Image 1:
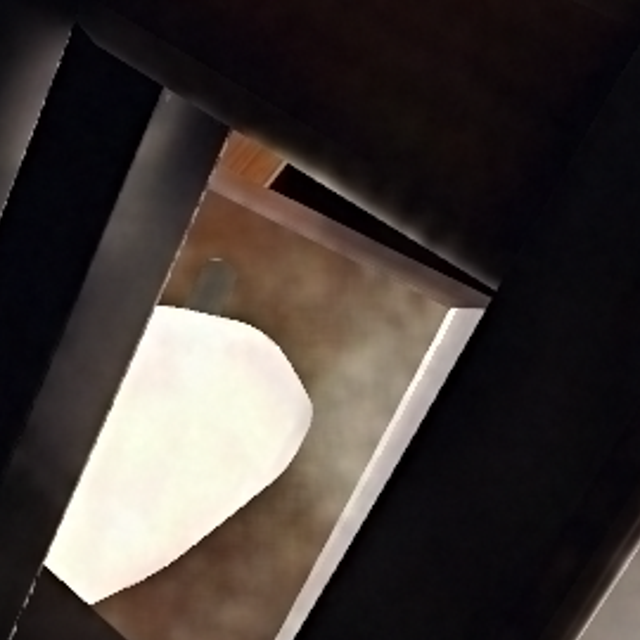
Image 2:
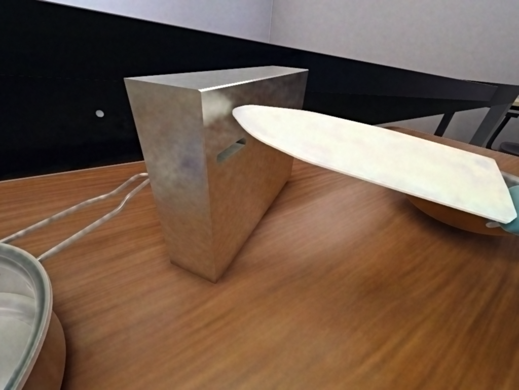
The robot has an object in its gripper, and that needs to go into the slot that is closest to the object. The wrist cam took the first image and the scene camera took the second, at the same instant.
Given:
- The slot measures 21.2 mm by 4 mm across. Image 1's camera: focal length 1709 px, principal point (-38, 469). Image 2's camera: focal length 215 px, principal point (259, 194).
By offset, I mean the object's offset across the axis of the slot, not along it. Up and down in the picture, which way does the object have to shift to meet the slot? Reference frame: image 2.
Down
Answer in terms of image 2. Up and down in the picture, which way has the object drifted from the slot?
Up
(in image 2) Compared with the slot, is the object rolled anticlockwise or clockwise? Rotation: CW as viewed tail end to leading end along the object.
anticlockwise
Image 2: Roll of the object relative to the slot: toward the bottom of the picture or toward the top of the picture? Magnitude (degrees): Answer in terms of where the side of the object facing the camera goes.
18° down
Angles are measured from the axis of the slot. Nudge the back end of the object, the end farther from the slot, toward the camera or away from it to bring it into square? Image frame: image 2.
Toward the camera
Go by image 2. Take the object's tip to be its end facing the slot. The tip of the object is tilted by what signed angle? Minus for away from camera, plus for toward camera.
+11°
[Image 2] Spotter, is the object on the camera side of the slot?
Yes
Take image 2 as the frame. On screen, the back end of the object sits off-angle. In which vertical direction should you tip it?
Up
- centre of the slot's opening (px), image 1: (178, 361)
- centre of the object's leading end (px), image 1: (306, 416)
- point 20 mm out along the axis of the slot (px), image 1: (91, 365)
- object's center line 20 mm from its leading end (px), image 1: (186, 436)
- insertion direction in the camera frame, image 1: [0.49, -0.07, 0.87]
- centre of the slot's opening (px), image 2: (232, 149)
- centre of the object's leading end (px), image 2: (233, 110)
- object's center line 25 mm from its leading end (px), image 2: (307, 134)
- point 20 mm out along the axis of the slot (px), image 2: (284, 162)
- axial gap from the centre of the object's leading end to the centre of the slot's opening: 1.1 mm
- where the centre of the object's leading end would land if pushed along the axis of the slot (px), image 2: (230, 109)
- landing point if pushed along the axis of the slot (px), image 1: (310, 416)
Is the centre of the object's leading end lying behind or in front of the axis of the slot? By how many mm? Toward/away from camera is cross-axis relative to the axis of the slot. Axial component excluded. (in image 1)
12.7 mm in front
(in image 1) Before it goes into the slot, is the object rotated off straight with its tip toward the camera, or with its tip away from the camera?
It's rotated with its tip toward the camera.
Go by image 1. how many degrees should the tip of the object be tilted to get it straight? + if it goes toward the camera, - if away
-12°
